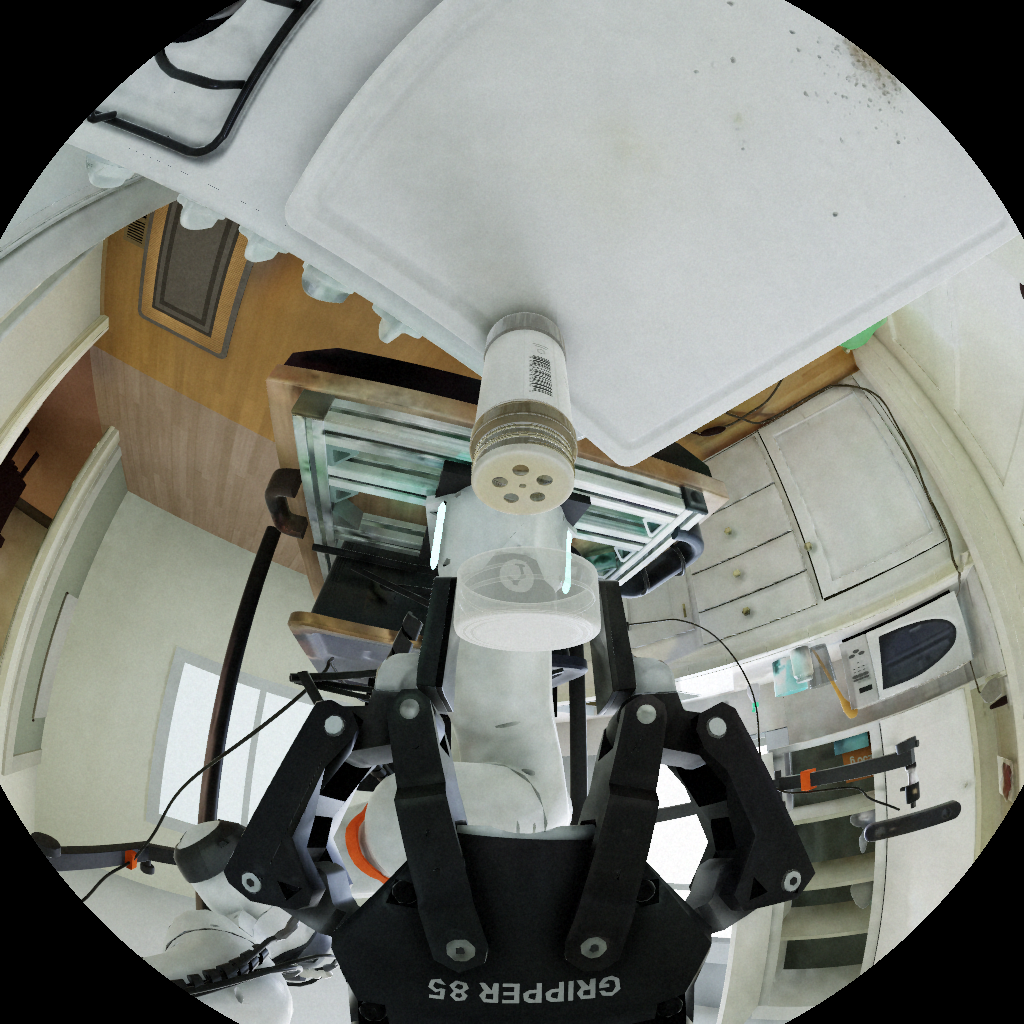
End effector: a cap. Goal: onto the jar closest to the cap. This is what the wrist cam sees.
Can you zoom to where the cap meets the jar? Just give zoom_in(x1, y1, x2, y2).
zoom_in(390, 370, 730, 710)
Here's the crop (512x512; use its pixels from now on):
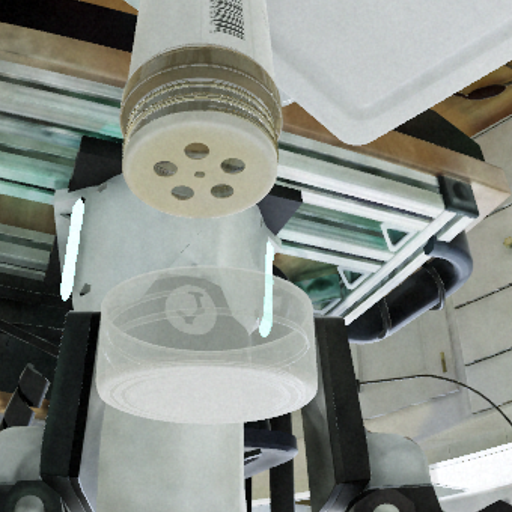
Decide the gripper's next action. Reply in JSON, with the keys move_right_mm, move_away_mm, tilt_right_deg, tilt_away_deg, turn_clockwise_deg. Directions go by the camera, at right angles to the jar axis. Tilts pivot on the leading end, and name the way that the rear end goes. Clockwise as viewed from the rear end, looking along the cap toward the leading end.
{"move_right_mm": -1.8, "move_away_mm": 4.7, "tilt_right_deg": 0, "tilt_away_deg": -3, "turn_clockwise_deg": 0}
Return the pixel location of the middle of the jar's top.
(200, 175)
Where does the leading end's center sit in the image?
(206, 315)
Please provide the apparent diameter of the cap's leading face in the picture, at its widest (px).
212
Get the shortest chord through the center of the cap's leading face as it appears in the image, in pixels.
86
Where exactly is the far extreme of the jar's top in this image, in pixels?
(200, 220)
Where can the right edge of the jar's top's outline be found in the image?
(278, 176)
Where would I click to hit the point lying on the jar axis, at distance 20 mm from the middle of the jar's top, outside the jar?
(199, 241)
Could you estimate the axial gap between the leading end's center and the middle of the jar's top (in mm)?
41
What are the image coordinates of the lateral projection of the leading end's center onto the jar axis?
(198, 324)
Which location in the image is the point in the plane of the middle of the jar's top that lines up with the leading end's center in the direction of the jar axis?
(207, 163)
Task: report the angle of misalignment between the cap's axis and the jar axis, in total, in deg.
3
